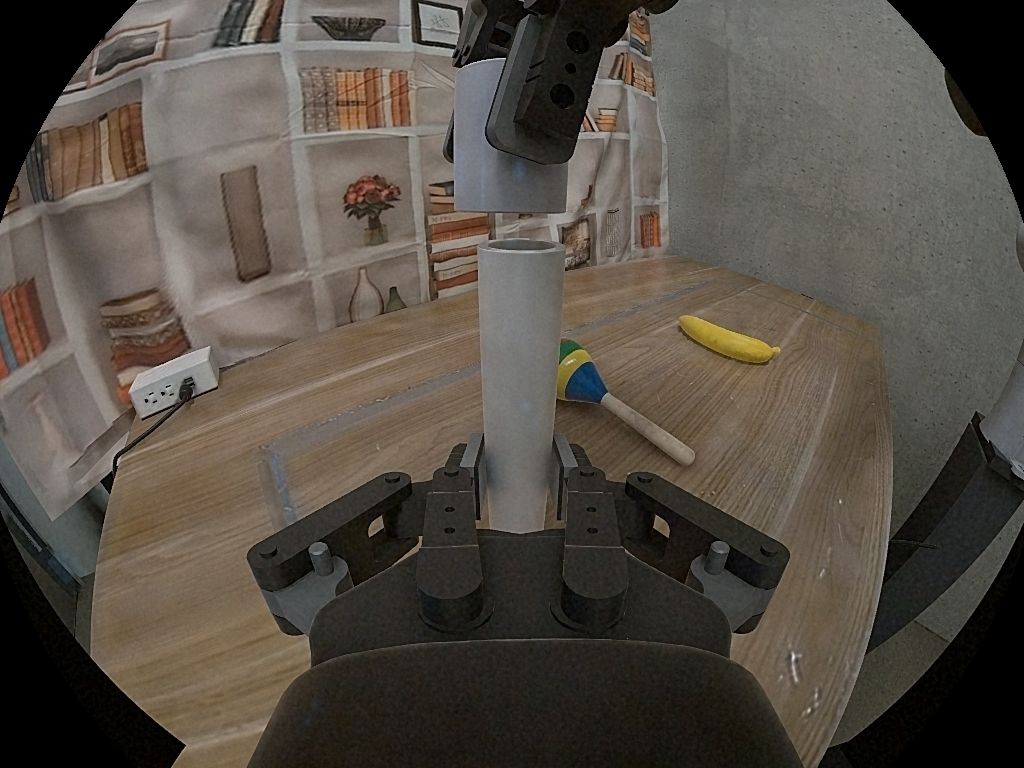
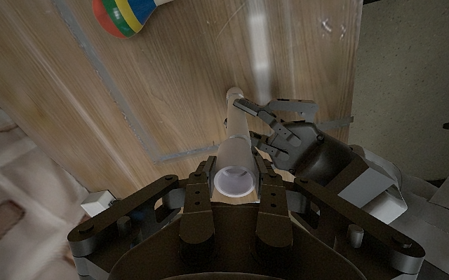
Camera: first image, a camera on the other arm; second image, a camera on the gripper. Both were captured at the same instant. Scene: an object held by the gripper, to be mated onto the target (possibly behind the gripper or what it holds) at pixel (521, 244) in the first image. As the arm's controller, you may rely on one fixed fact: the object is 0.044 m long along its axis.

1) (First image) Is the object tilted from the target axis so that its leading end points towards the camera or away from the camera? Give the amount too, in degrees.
1° towards
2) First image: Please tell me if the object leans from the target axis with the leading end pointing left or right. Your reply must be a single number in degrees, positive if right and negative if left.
-1
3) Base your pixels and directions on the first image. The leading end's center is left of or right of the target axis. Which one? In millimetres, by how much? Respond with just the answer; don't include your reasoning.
3.4 mm left
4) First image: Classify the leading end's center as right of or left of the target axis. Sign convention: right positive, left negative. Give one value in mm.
-3.4
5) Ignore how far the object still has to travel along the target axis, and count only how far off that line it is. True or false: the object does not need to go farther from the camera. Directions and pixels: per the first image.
True
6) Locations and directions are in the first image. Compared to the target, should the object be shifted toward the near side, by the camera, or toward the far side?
Toward the near side, 3.3 mm.
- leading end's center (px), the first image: x=510, y=210
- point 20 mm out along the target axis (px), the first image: x=521, y=179
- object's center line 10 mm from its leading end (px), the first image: x=510, y=178
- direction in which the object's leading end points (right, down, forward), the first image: [-0.02, 0.87, 0.50]
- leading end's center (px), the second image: x=234, y=152
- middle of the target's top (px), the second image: x=238, y=145
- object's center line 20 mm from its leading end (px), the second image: x=234, y=164
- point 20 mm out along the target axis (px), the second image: x=239, y=156
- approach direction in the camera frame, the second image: [0.03, -0.51, 0.86]
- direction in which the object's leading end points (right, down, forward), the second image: [0.05, -0.49, 0.87]
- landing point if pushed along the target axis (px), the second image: x=234, y=146
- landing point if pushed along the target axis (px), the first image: x=510, y=242
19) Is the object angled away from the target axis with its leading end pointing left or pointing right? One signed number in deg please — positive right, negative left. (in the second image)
1
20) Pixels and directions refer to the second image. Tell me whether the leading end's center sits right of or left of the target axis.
left
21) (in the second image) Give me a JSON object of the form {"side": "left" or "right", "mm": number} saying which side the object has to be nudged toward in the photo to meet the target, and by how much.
{"side": "right", "mm": 4.5}
